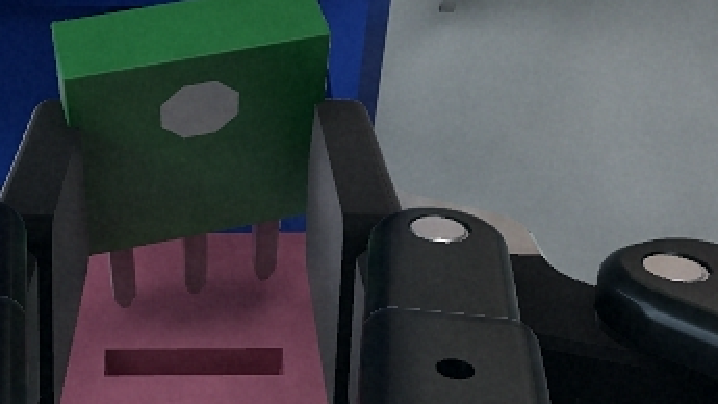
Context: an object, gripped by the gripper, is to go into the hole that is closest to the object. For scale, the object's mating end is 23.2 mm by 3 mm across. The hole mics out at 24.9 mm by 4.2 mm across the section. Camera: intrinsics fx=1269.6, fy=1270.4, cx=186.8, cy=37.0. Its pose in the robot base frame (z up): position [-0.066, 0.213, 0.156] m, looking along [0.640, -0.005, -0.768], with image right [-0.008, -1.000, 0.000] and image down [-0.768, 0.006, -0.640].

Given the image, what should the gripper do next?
Swing the object's tail end 3 deg toward the viewer, pivoting on its lower end. Twist it 12 deg clockwise, as seen from its tail end. Shift the object 9.5 mm toward the viewer. Then slide it straight in.
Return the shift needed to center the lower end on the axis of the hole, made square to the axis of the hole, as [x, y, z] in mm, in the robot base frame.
[-9.5, 0.1, 0.0]
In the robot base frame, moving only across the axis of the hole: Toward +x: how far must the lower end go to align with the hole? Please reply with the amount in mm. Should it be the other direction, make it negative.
-9.5
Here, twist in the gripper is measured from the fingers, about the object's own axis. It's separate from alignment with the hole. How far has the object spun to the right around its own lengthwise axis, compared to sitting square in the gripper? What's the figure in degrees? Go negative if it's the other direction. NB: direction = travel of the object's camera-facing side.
14
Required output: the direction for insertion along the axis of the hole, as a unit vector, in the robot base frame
[0.00, 0.00, -1.00]
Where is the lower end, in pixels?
(194, 290)
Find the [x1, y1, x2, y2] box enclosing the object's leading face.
[118, 270, 270, 311]
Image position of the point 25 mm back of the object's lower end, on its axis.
(193, 184)
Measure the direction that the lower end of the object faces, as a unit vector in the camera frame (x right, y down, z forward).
[0.01, 0.69, 0.73]
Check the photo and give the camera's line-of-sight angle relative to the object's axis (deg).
32
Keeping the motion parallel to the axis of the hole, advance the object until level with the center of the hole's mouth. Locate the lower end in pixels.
(194, 299)
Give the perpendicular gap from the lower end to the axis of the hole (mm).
9.5
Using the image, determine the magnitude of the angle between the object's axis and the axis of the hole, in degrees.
4
